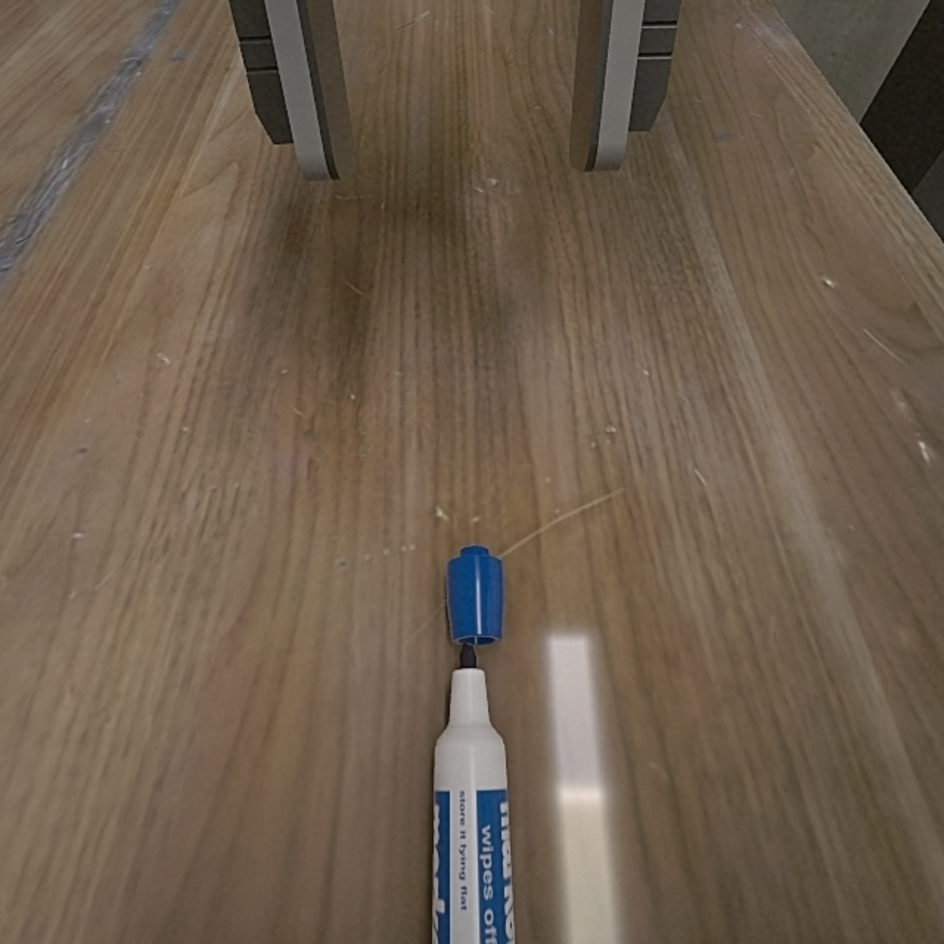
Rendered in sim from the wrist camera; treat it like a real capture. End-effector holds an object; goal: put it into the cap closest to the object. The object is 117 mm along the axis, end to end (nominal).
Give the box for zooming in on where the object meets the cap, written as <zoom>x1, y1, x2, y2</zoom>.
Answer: <zoom>380, 580, 550, 750</zoom>
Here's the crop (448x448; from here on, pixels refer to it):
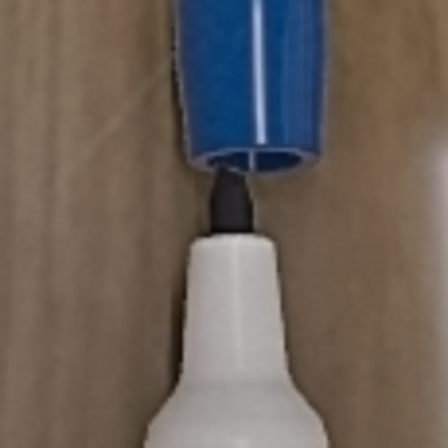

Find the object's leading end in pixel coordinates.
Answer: (225, 158)

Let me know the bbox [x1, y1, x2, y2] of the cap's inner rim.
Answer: [208, 151, 302, 171]

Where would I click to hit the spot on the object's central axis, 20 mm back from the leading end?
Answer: (229, 362)

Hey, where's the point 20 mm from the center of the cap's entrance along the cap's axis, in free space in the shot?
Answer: (260, 358)

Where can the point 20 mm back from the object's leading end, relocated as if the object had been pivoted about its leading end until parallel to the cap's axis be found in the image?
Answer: (229, 362)

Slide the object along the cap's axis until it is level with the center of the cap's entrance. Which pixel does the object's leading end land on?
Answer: (225, 151)

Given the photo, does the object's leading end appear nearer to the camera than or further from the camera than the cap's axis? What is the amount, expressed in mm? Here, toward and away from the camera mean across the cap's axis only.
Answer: nearer, 5.7 mm

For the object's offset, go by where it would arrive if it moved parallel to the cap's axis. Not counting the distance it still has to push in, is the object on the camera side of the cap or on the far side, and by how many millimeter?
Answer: On the camera side, 5.7 mm.
